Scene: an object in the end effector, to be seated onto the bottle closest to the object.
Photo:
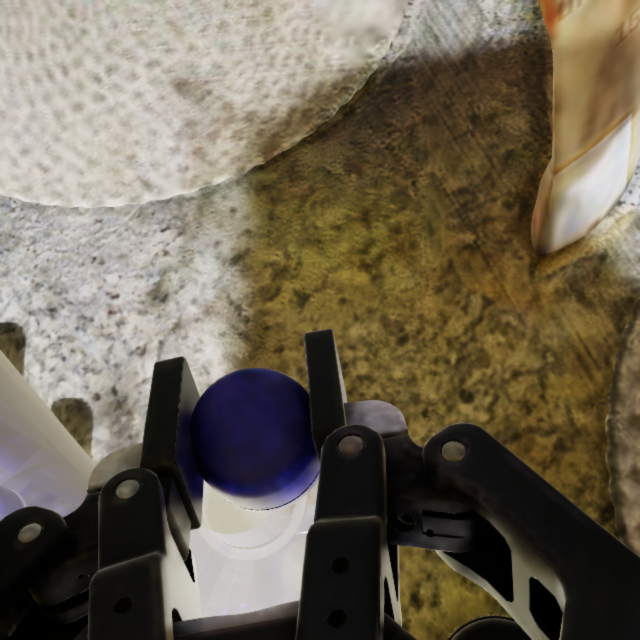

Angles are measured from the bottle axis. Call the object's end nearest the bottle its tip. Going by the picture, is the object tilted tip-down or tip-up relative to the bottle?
tip-up
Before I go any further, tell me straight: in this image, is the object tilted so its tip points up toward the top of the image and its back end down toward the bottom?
Yes
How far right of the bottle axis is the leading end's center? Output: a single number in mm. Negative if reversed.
+9
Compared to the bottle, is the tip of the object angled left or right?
Left.
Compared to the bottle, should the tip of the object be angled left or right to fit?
Right.
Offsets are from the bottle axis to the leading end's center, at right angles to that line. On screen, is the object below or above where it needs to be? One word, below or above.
above
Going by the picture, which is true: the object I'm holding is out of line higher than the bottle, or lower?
higher
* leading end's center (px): (265, 448)
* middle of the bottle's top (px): (233, 480)
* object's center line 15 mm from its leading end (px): (253, 433)
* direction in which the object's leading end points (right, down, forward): [0.11, 0.40, 0.91]
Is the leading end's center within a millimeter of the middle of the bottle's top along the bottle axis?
no
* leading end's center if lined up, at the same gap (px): (228, 475)
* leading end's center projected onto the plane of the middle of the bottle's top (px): (269, 454)
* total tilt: 4°
